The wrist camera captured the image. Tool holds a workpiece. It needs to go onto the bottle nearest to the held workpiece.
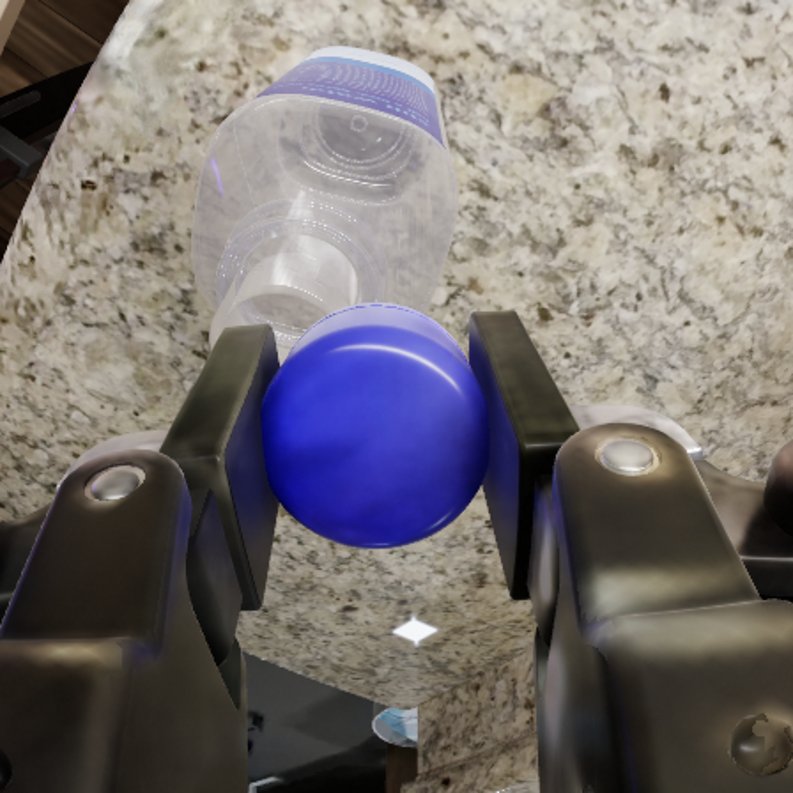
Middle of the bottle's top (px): (279, 349)
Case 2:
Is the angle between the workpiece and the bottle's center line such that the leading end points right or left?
Right
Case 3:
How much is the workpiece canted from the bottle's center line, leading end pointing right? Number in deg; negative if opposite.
3
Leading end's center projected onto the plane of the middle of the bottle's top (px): (379, 361)
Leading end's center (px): (376, 399)
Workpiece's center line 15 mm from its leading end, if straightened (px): (371, 466)
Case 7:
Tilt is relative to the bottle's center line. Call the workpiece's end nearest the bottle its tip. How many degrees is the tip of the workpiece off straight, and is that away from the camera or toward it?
22°, away from the camera
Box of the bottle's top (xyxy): [210, 285, 351, 406]
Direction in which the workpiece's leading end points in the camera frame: [-0.04, -0.18, 0.98]
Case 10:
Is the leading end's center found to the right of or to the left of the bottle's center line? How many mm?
17.2 mm right
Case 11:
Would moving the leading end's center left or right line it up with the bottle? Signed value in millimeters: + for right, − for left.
-17.2
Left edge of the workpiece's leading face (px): (281, 379)
